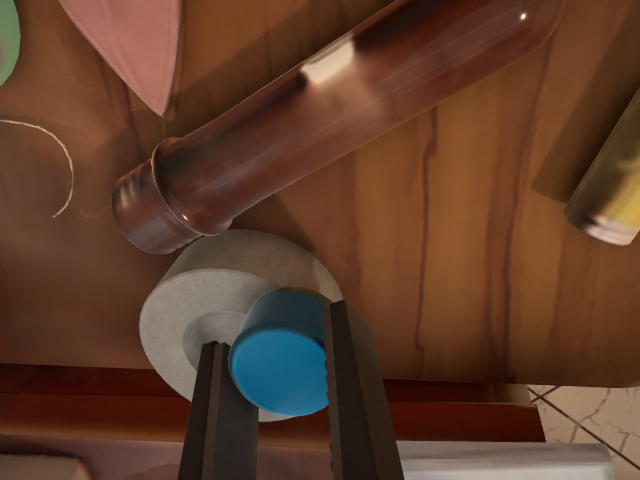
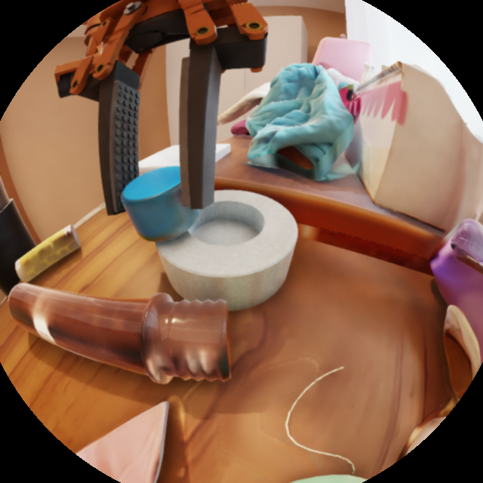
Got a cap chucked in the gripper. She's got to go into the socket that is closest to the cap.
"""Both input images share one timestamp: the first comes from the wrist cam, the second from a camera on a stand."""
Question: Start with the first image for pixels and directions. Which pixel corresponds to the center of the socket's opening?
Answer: (235, 354)
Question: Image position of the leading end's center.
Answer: (297, 330)
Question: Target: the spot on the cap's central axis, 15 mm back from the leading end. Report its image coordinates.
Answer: (287, 361)
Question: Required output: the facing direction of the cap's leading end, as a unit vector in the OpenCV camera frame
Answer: [0.15, -0.42, 0.90]
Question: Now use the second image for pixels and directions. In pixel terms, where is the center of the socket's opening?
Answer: (225, 219)
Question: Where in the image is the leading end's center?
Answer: (167, 218)
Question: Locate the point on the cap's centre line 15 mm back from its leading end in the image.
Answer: (157, 191)
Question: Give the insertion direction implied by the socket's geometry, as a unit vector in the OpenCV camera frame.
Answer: [-0.02, 0.76, 0.65]
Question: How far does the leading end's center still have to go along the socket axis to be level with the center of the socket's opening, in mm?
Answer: 3 mm
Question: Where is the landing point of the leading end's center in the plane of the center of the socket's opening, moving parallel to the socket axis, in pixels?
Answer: (168, 223)
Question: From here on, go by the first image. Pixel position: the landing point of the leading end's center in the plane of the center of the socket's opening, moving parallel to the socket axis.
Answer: (299, 324)
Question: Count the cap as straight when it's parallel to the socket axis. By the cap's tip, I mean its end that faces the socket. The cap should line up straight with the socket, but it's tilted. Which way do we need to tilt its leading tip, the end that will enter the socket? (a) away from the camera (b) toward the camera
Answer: b
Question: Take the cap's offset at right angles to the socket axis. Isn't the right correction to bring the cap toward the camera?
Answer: No
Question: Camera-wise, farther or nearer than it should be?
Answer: Nearer
